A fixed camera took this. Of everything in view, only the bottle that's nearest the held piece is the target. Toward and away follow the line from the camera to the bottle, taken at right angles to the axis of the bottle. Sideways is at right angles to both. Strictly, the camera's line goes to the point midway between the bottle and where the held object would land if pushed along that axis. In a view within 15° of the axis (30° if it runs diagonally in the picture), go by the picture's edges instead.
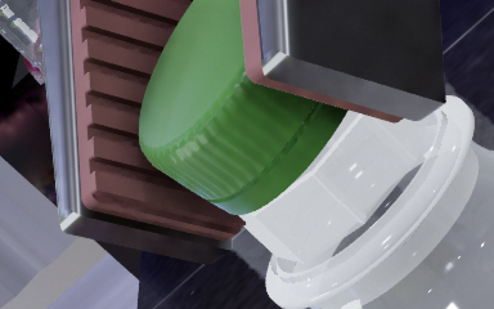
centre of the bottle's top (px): (303, 138)
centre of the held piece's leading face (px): (297, 98)
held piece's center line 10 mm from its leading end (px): (223, 49)
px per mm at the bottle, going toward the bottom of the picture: 9.0
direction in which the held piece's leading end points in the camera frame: [0.76, 0.45, 0.47]
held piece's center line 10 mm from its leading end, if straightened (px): (232, 34)
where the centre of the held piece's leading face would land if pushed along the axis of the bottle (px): (331, 131)
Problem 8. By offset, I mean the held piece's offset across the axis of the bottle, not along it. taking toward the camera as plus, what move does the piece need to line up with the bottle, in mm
-5.7 mm
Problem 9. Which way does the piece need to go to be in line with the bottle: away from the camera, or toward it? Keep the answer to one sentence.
It needs to go away from the camera.
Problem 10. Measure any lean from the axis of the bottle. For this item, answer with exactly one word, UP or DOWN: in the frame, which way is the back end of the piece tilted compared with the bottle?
DOWN
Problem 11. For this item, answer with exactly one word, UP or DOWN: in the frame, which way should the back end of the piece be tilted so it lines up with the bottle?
UP
